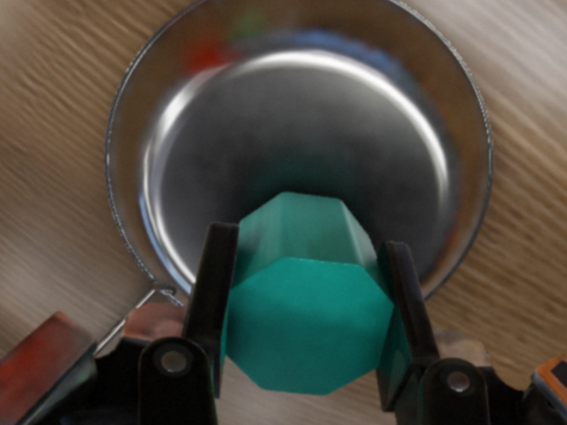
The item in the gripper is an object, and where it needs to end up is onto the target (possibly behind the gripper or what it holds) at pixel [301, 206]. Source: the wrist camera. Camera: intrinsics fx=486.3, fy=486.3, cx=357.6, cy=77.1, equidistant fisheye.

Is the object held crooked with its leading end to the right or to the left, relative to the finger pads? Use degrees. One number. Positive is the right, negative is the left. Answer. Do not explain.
0
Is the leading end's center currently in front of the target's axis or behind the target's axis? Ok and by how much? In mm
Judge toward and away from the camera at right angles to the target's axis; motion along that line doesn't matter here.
Behind, 13.6 mm
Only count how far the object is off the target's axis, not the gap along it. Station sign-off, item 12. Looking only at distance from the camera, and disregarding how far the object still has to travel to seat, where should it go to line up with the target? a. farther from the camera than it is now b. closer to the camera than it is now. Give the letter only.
b
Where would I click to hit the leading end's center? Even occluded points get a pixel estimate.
[301, 253]
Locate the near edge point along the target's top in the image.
[297, 46]
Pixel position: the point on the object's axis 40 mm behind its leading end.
[308, 332]
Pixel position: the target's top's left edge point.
[147, 207]
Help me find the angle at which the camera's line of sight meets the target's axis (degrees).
21°
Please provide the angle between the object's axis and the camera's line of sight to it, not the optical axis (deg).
26°
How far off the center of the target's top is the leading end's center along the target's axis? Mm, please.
3.0 mm
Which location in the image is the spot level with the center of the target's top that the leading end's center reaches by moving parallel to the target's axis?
[301, 248]
